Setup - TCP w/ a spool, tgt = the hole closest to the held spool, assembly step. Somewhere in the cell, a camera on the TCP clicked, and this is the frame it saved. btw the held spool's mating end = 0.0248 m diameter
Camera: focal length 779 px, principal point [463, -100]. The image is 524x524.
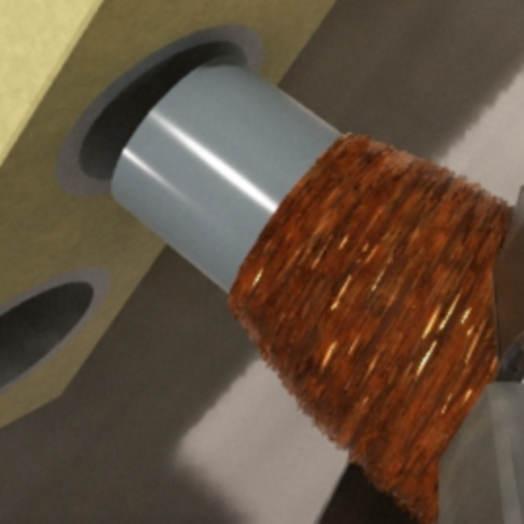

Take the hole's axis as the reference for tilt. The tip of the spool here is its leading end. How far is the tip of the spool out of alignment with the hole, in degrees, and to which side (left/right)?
12 degrees, left
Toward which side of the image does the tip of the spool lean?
Left
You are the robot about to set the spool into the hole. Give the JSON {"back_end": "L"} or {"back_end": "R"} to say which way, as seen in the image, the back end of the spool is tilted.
{"back_end": "R"}
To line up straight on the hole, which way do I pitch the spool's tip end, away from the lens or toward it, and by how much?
Away from the lens, 4°
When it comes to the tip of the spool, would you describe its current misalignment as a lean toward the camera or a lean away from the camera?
Toward
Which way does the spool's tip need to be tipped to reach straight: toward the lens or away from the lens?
Away from the lens, by 4°.
